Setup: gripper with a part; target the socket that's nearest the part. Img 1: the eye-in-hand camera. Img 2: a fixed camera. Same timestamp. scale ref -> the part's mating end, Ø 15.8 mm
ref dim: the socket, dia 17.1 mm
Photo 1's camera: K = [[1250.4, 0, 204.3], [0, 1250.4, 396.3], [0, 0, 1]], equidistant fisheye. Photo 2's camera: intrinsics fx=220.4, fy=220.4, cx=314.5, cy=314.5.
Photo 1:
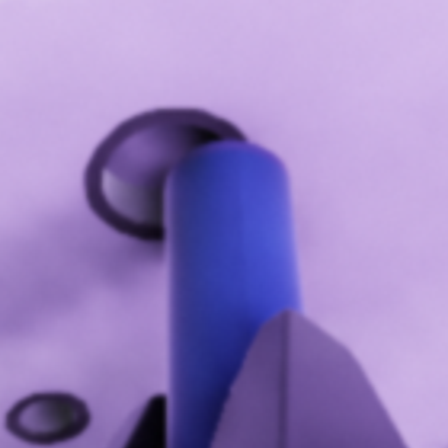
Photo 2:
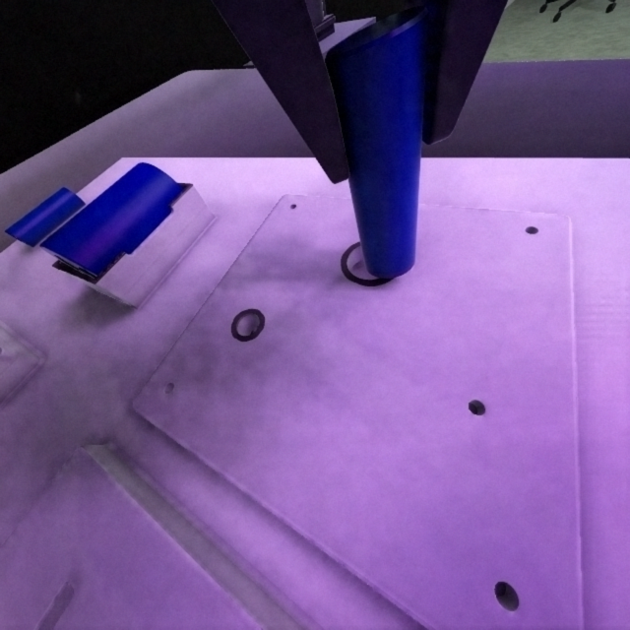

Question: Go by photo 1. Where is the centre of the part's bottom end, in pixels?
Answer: (228, 186)

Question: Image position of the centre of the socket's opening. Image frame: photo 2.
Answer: (370, 260)

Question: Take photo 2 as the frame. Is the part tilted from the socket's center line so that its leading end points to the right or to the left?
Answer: right

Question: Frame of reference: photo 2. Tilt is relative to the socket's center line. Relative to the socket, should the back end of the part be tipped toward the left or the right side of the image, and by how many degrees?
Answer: Toward the right side, 7 degrees

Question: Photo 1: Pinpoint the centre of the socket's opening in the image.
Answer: (169, 176)

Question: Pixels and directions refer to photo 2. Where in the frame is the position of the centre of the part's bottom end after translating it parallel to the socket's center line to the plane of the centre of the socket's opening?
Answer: (388, 267)

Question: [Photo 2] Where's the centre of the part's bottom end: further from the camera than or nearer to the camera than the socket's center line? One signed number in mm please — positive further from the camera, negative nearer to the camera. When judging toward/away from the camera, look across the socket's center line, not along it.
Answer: -3

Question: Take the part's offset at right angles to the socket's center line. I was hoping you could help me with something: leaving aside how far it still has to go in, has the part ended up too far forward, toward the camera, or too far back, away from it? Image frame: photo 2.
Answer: forward

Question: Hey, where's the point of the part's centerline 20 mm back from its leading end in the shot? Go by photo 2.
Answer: (385, 205)

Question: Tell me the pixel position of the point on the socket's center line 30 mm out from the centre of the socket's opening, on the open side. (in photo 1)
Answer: (208, 351)

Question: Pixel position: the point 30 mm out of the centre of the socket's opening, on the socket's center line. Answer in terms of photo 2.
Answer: (371, 175)

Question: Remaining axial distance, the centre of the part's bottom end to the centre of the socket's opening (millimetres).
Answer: 3 mm

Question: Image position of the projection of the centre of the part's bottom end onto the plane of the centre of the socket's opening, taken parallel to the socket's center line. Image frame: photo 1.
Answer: (223, 169)

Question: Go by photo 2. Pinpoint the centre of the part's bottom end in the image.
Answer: (389, 261)

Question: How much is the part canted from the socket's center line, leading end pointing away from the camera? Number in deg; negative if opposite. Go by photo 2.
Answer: -3

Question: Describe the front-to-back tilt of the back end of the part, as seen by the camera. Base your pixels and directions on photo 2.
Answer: Leaning away from the camera

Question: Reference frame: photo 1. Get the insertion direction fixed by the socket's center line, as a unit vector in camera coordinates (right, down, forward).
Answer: [-0.16, -0.76, 0.63]
